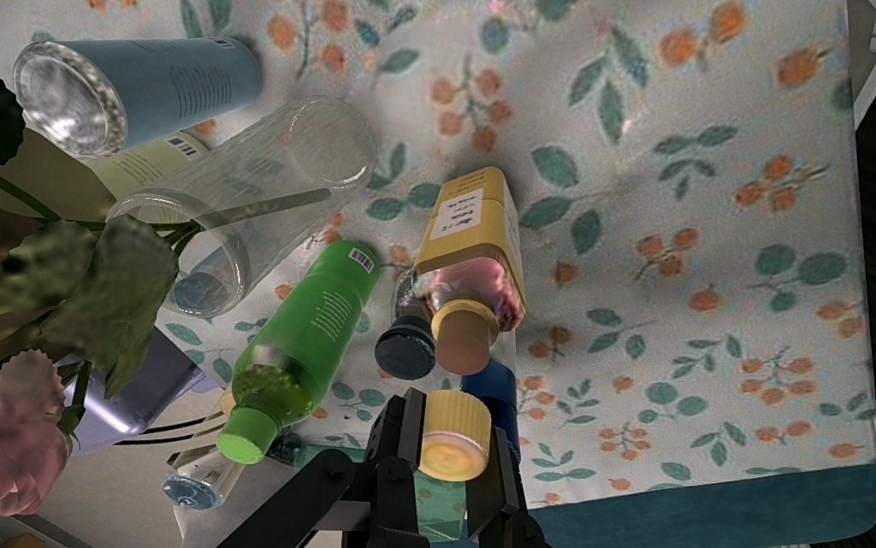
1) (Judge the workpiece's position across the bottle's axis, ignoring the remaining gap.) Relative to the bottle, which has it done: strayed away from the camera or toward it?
away
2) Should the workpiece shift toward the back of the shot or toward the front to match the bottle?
Toward the front
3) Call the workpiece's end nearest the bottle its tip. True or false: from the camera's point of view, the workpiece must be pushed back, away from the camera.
False
